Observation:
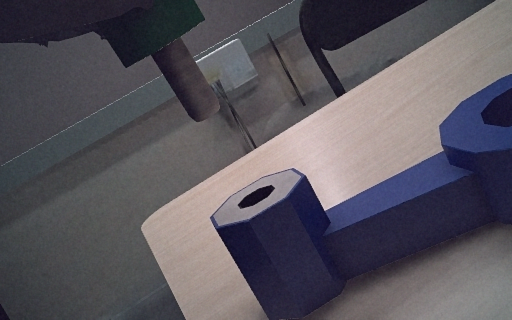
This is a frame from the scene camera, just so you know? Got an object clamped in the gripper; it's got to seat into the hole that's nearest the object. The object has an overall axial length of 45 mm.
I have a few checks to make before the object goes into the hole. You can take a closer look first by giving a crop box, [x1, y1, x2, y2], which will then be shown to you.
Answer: [10, 0, 320, 310]
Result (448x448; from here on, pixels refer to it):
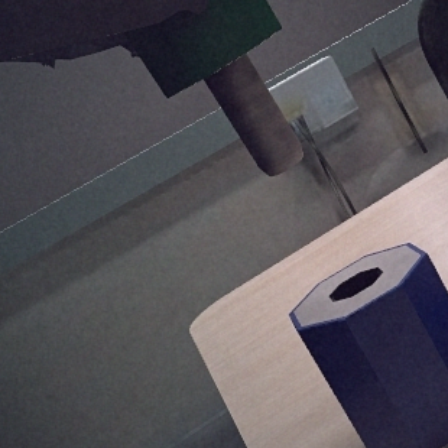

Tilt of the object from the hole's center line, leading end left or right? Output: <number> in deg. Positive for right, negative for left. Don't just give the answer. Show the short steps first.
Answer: Leading end at (286, 166)
30 mm back along its center line: (218, 55)
If it were straight, that would be at (222, 52)
The difference has a component of 5.3 px left
At about 4.38 px/mm, that's 5.3 / 4.38 = 1.2 mm
Its top leans asin(1.2 / 30) = 2° that way, so its leading end points right
So: 2

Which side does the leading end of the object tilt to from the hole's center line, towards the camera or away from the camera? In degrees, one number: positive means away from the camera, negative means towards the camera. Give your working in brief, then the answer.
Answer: If it were straight, the object would be seen about 82° from end-on
It's seen about 79° from end-on
Its top leans 82 - 79 = 3° towards the camera, so its leading end points away from the camera
So: 3

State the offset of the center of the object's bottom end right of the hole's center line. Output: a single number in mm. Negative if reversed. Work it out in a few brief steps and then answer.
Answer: Leading end at (286, 166), hole at (355, 284)
Gap along the axis ≈ 33.1 mm
Pushed straight in, it lands at (351, 281)
Its miss has a component of 2.4 px left
Scale that way ≈ 4.06 px/mm
Offset = 2.4 / 4.06 = 0.6 mm
So: -0.6

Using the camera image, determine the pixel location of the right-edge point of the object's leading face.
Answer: (305, 154)

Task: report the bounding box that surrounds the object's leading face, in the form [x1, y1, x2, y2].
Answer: [267, 154, 305, 178]

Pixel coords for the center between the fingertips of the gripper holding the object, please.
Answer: (211, 34)

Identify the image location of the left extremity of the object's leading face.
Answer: (267, 177)

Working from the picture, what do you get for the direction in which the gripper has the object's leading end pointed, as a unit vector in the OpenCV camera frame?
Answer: [0.49, 0.81, 0.31]

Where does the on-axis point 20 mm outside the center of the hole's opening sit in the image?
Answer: (316, 214)
